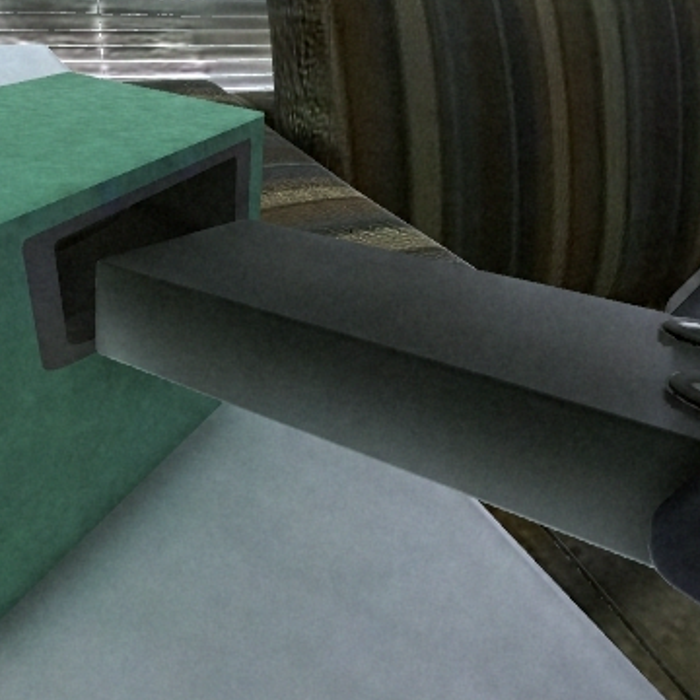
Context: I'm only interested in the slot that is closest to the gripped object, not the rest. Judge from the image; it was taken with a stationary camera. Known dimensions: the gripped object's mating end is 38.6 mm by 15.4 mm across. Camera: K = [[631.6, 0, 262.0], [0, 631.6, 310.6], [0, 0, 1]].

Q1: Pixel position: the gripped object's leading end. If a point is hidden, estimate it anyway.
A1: [177, 280]
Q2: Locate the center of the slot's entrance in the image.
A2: [162, 246]
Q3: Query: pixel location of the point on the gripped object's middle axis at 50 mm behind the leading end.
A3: [499, 377]
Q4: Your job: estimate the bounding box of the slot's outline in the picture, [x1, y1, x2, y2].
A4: [52, 155, 236, 358]
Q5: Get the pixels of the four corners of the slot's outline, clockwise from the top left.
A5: [52, 242], [236, 155], [234, 248], [69, 358]
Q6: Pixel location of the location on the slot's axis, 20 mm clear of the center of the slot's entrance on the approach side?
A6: [276, 284]
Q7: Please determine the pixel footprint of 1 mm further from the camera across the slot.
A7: 3.8
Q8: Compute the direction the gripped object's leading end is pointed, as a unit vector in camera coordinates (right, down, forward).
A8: [-0.86, -0.26, 0.43]
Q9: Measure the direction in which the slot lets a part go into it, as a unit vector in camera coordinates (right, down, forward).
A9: [-0.86, -0.31, 0.41]
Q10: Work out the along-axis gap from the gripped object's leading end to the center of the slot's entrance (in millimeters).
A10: 1.0 mm
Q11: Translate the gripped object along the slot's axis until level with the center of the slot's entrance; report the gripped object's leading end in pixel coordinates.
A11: [172, 279]
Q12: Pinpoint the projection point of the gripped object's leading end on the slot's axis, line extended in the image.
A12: [167, 247]
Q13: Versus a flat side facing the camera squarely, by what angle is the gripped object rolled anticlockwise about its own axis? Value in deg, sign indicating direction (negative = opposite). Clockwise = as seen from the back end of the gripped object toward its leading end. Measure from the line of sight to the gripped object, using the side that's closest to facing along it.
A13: 23
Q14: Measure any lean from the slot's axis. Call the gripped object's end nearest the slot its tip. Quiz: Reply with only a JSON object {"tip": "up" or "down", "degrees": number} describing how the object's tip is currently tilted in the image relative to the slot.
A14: {"tip": "down", "degrees": 3}
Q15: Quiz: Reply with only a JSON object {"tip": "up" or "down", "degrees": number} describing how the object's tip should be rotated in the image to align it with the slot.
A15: {"tip": "up", "degrees": 3}
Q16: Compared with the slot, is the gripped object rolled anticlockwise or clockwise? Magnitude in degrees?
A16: clockwise, 11°
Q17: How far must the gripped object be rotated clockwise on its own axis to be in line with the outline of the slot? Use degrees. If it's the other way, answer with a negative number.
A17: -11
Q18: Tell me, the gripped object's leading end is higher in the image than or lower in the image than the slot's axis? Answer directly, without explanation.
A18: lower
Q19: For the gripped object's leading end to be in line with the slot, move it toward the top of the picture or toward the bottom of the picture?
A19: up
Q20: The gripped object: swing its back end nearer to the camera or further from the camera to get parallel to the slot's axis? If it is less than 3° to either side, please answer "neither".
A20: neither
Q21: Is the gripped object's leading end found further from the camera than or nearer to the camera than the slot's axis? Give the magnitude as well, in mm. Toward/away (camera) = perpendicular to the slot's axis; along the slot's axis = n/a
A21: further, 5.7 mm
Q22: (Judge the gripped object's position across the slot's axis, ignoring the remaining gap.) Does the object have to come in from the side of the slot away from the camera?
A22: Yes
